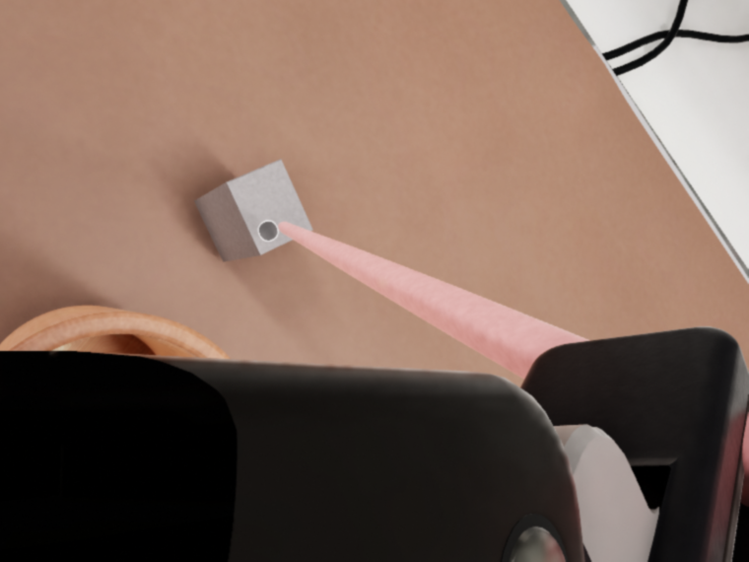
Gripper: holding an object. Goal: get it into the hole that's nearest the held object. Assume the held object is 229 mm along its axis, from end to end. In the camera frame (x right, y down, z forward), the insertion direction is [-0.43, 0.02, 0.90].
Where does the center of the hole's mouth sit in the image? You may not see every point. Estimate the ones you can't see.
x=268, y=230
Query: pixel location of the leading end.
x=282, y=226
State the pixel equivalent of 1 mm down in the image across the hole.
2.6
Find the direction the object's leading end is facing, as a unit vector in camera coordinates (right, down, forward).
[-0.32, -0.17, 0.93]
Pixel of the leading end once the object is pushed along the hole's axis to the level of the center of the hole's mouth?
x=268, y=230
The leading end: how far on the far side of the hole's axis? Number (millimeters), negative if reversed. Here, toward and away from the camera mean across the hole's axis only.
0.1
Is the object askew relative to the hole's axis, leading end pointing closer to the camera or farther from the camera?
farther
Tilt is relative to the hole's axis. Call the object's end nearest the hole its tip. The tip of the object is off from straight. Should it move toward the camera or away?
toward
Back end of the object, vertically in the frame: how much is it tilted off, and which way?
9°, down
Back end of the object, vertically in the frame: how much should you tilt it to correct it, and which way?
9°, up
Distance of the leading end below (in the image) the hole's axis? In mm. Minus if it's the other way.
-0.2
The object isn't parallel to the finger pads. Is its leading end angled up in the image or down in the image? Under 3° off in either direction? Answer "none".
none
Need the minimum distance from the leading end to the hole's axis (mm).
0.2 mm
